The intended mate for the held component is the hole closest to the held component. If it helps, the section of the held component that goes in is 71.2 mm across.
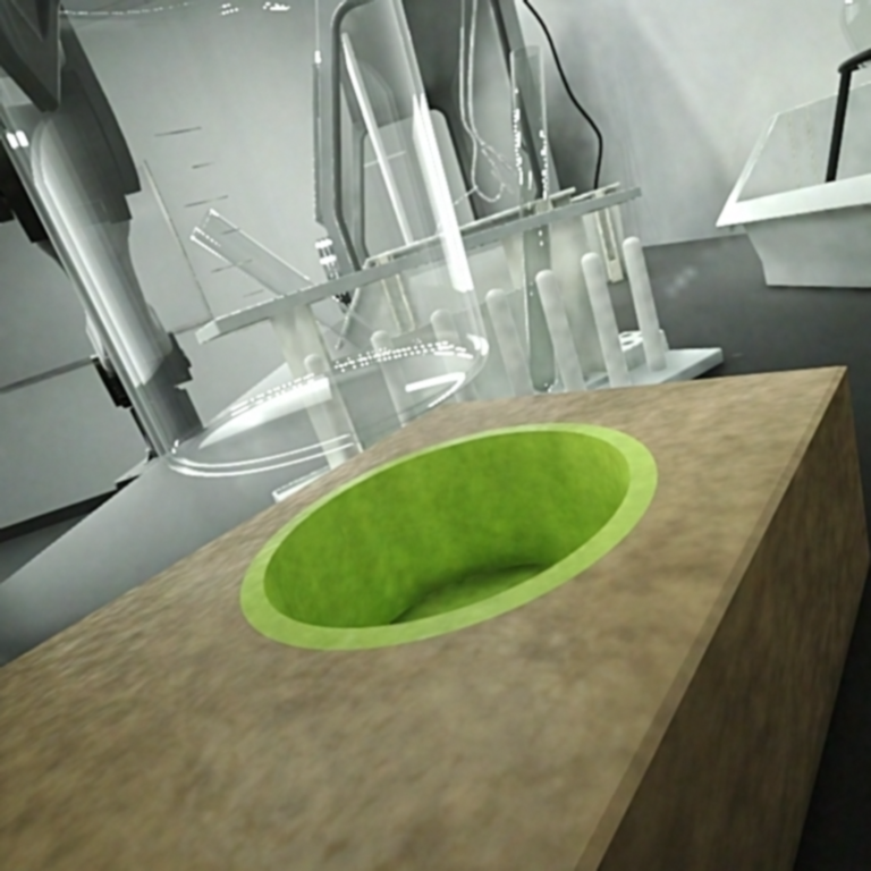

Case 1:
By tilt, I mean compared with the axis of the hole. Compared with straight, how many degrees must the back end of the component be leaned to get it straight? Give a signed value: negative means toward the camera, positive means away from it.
+4°
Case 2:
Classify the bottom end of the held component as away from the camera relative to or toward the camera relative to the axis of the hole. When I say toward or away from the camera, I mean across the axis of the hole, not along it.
away
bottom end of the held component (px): (333, 403)
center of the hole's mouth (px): (441, 505)
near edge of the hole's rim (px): (491, 597)
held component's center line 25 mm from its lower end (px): (291, 289)
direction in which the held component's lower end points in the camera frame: [0.28, 0.90, 0.34]
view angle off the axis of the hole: 67°
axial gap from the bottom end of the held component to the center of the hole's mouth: 23.5 mm
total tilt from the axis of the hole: 4°
